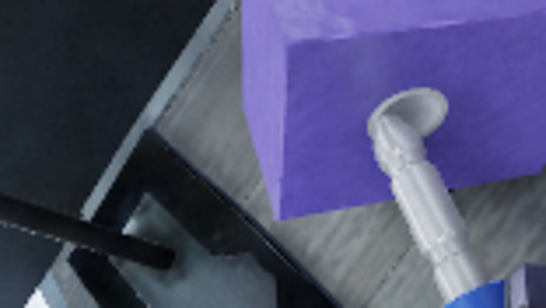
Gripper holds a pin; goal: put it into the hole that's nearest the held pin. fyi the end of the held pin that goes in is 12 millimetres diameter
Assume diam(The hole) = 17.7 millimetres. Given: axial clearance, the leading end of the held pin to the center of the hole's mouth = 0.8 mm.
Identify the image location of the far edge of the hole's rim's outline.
(415, 136)

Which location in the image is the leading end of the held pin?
(385, 123)

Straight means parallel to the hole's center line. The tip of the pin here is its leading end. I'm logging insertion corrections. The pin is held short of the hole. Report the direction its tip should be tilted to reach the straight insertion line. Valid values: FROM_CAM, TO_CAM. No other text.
FROM_CAM

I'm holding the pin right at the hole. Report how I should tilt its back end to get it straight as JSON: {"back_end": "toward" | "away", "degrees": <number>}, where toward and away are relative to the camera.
{"back_end": "toward", "degrees": 4}

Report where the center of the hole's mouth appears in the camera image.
(407, 118)

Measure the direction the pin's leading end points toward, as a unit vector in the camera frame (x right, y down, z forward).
[-0.36, -0.80, 0.48]

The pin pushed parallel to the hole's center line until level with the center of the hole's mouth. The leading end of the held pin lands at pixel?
(384, 120)

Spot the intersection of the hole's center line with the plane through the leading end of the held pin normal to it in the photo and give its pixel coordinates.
(408, 120)

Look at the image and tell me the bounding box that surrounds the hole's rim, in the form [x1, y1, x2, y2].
[375, 94, 439, 140]

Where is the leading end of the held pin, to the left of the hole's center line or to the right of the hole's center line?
Left

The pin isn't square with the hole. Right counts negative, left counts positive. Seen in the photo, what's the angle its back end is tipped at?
-3°

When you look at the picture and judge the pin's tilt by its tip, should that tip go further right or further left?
The tip should go further right.

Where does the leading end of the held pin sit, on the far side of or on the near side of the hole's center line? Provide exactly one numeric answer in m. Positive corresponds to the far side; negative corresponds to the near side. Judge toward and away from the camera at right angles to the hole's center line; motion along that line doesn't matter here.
-0.0030

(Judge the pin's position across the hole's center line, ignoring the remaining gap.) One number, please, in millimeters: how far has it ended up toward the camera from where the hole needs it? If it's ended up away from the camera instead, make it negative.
+3.0 mm

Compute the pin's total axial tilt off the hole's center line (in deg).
5 degrees
